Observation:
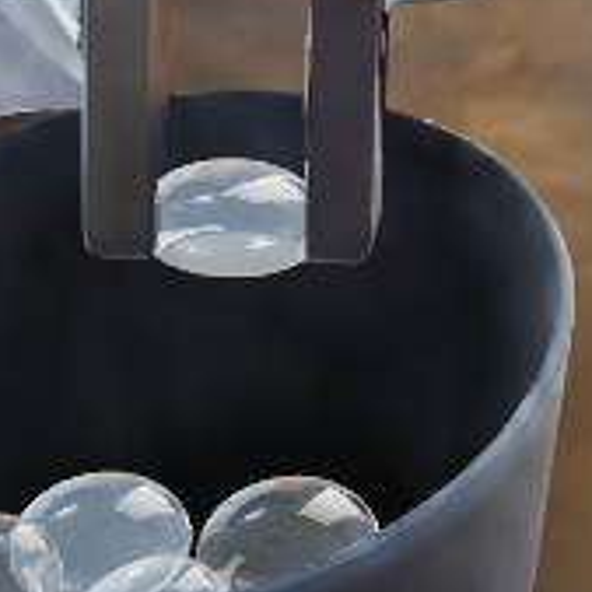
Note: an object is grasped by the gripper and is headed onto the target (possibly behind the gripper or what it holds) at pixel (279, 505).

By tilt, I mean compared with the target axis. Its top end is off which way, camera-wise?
Away from the camera.
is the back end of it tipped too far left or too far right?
right
